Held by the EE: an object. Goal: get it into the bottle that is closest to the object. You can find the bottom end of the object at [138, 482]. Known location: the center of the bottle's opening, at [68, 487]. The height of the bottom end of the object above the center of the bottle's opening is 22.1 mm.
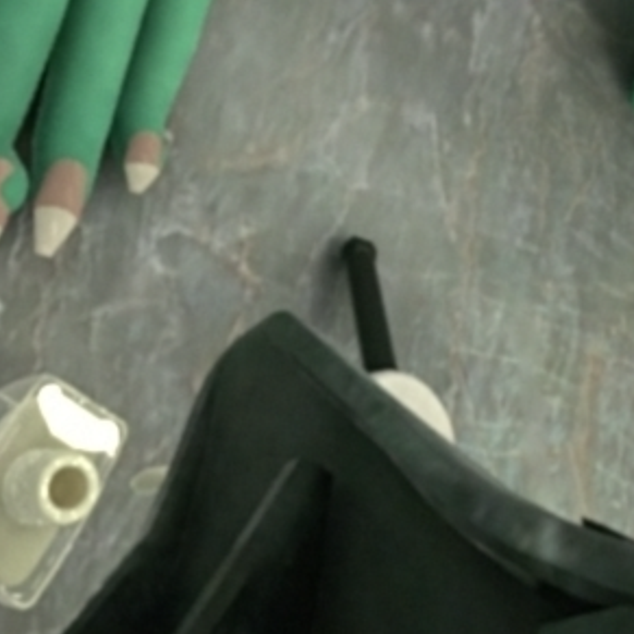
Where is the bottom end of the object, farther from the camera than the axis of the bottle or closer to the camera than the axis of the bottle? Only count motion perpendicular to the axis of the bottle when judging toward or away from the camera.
Farther

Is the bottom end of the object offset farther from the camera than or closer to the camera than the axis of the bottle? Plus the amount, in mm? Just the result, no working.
Farther, 1.8 mm

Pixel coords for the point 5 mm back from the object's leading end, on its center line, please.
[155, 480]

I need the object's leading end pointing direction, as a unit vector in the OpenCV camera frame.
[-0.55, 0.34, 0.77]

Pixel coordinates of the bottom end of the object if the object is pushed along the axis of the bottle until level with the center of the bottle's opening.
[78, 483]

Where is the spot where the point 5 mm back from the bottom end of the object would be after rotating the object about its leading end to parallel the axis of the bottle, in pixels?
[153, 482]

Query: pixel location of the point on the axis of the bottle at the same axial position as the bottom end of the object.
[127, 487]
